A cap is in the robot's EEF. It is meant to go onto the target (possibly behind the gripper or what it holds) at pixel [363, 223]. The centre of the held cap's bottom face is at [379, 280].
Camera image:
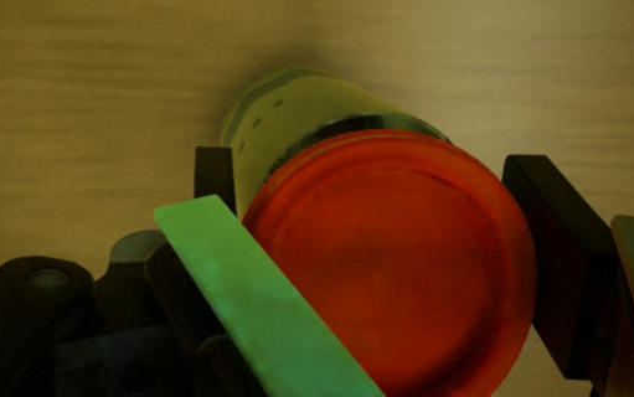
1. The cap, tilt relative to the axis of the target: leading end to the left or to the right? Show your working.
Leading end at [379, 280]
10 mm back along its center line: [394, 293]
If it were straight, that would be at [398, 309]
The difference has a component of 4.2 px to the left
At about 6.12 px/mm, that's 4.2 / 6.12 = 0.7 mm
Its rear end leans asin(0.7 / 10) = 4° that way, so its leading end points to the right
=> right
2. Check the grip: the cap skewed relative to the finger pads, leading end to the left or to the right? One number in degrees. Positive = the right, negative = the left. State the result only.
-1
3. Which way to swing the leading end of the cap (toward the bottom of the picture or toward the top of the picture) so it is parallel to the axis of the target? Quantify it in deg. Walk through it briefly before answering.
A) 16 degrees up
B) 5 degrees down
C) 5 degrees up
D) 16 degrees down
Leading end at [379, 280]
10 mm back along its center line: [394, 293]
If it were straight, that would be at [398, 309]
The difference has a component of 15.4 px toward the top of the picture
At about 5.66 px/mm, that's 15.4 / 5.66 = 2.7 mm
Its rear end leans asin(2.7 / 10) = 16° that way, so its leading end points toward the bottom of the picture
=> A
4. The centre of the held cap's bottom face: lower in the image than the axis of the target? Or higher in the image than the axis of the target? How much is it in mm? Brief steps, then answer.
Leading end at [379, 280], target at [363, 223]
Gap along the axis ≈ 21.5 mm
Pushed straight on, it lands at [347, 230]
Its miss has a component of 6.2 px toward the bottom of the picture
Scale that way ≈ 4.78 px/mm
Offset = 6.2 / 4.78 = 1.3 mm
=> lower, 1.3 mm
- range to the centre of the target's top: 18.0 cm
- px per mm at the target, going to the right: 5.1
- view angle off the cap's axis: 17 degrees
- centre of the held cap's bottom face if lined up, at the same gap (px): [397, 273]
